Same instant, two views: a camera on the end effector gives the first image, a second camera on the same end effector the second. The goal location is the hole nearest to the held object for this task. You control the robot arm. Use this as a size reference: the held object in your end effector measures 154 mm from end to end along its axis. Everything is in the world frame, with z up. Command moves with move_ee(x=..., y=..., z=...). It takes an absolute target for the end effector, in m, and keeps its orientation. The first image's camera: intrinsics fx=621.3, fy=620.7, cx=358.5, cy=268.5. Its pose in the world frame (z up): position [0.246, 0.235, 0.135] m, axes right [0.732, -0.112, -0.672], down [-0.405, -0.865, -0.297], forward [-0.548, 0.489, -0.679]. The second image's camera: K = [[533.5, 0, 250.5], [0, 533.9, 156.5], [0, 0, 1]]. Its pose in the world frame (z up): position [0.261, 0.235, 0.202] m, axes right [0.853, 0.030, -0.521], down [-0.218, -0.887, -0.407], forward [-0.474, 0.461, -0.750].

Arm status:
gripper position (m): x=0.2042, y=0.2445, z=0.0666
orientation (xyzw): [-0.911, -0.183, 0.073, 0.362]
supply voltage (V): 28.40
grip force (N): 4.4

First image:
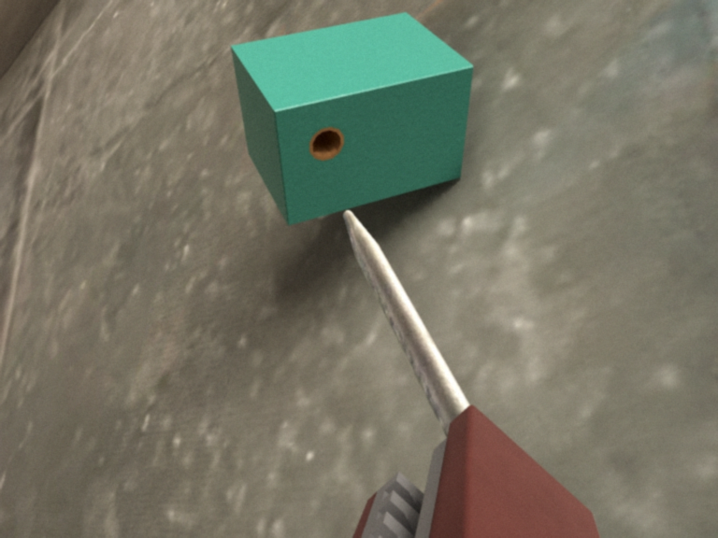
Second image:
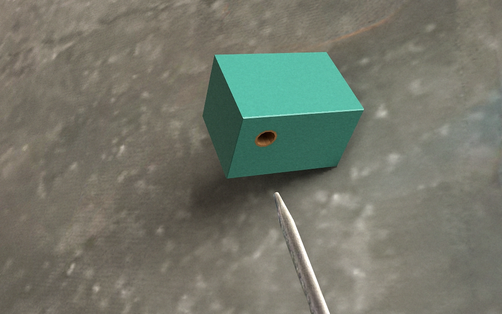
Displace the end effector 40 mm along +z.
move_ee(x=0.2042, y=0.2445, z=0.1066)
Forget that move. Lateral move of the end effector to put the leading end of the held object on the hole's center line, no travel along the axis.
move_ee(x=0.2082, y=0.2462, z=0.0629)
